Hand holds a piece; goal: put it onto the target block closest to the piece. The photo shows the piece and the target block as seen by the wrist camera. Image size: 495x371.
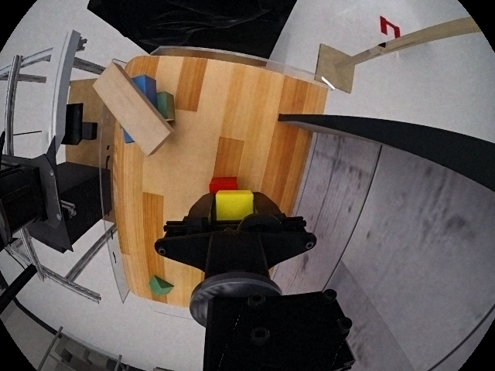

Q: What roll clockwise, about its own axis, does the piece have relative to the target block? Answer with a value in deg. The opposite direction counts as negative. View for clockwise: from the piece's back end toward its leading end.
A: 2.2

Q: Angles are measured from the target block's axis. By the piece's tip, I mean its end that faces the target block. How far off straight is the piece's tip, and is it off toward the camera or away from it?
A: 14.0°, away from the camera
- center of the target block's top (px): [223, 197]
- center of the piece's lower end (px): [234, 205]
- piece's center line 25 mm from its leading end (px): [234, 211]
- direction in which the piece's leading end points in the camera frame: [-0.08, -0.07, 0.99]
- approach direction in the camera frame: [-0.08, -0.31, 0.95]

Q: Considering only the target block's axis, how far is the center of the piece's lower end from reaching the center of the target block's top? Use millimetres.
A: Unclear from this far: about 14 to 36 mm. A closer look would settle it.
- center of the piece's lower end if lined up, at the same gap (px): [222, 207]
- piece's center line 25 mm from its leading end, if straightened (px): [234, 218]
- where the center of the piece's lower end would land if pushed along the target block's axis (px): [234, 195]
